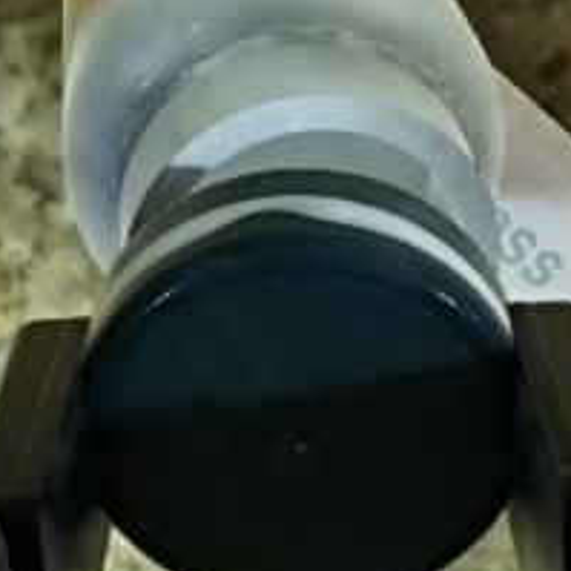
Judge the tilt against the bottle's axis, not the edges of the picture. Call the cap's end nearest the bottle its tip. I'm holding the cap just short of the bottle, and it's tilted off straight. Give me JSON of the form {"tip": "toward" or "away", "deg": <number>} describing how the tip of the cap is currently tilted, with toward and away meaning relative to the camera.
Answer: {"tip": "away", "deg": 2}
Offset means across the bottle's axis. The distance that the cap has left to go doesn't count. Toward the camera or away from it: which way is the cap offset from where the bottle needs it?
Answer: Away
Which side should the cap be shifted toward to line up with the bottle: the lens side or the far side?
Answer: the lens side
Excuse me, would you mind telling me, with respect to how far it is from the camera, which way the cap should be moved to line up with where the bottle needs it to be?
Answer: Nearer the camera
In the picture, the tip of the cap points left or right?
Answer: right
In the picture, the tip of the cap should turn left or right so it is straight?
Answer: left
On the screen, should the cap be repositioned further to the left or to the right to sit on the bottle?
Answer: It should be repositioned further to the right.
